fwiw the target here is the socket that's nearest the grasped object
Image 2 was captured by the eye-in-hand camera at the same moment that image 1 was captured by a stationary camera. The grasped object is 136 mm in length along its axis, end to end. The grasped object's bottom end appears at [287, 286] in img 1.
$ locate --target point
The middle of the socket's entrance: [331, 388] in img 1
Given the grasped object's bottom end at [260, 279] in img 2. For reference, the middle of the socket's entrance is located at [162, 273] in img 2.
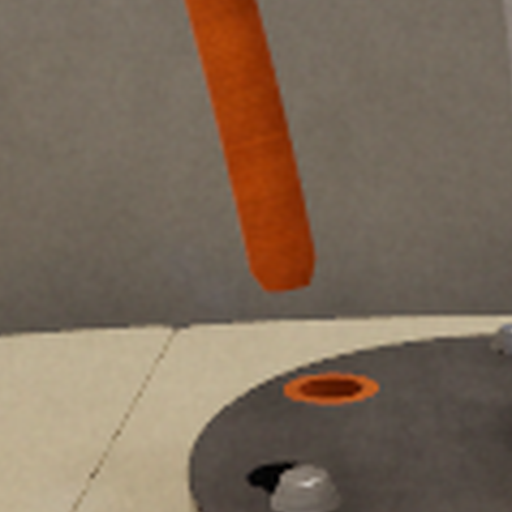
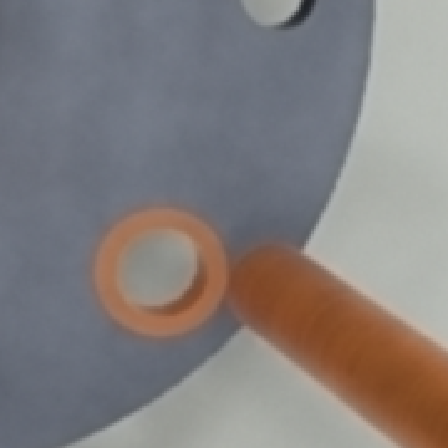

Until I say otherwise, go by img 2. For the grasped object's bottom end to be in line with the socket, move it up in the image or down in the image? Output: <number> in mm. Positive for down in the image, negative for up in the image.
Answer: 3.0
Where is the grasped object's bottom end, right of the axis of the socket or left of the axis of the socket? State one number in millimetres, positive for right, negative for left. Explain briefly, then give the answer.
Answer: Leading end at [260, 279], socket at [162, 273]
Gap along the axis ≈ 20.9 mm
Pushed straight in, it lands at [216, 244]
Its miss has a component of 57.6 px right
Scale that way ≈ 7.22 px/mm
Offset = 57.6 / 7.22 = 8.0 mm
Final answer: 8.0
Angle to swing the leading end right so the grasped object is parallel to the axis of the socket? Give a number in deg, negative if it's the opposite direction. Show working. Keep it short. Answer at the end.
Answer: Leading end at [260, 279]
50 mm back along its center line: [442, 412]
If it were straight, that would be at [401, 391]
The difference has a component of 40.9 px right
At about 8.86 px/mm, that's 40.9 / 8.86 = 4.6 mm
Its rear end leans asin(4.6 / 50) = 5° that way, so its leading end points left
Final answer: 5
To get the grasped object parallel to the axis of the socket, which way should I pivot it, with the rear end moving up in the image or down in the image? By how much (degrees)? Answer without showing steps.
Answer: up, 4°
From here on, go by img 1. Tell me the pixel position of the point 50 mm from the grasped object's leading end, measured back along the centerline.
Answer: [222, 7]
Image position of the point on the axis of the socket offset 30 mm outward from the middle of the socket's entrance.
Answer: [320, 229]
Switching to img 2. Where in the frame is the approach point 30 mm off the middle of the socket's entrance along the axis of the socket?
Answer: [222, 329]
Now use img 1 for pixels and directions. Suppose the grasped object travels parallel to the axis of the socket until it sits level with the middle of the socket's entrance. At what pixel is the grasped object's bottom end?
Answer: [295, 398]
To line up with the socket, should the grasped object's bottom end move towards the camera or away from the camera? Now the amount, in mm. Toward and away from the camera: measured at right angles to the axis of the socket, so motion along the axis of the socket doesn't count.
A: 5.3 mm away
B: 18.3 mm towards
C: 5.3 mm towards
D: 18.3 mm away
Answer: A
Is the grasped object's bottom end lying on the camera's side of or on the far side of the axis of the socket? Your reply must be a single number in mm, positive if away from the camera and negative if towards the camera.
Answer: -5.3
